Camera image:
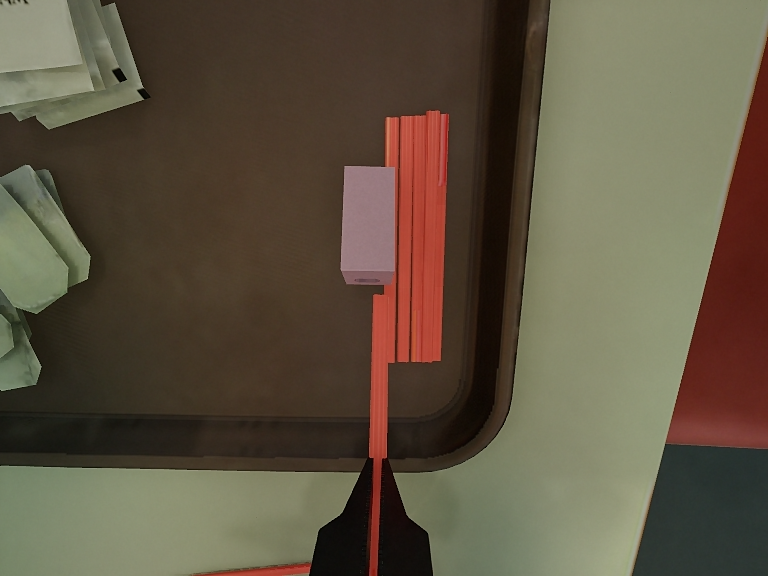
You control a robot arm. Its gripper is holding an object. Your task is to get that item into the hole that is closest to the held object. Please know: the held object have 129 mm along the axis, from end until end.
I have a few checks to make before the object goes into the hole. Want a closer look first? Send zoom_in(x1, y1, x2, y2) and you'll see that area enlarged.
zoom_in(320, 260, 430, 370)
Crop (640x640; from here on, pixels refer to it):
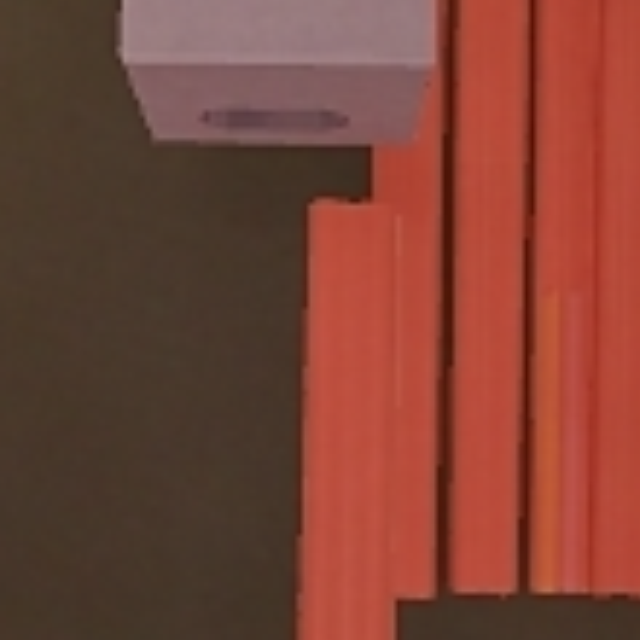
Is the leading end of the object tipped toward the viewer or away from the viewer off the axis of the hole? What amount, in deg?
away, 7°
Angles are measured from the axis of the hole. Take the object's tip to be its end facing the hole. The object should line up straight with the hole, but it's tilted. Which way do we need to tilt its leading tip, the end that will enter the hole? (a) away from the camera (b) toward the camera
b
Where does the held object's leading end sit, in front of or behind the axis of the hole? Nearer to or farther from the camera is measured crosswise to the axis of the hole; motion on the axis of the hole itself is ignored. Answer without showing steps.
behind
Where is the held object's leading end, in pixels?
(354,206)
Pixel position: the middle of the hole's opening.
(274,120)
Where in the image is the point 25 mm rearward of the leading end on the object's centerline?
(348,543)
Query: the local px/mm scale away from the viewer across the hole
3.2
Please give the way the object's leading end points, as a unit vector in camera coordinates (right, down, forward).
[0.01, -0.95, 0.33]
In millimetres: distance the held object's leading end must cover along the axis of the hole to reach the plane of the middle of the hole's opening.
5.0 mm
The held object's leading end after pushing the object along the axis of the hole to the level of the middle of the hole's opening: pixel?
(355,141)
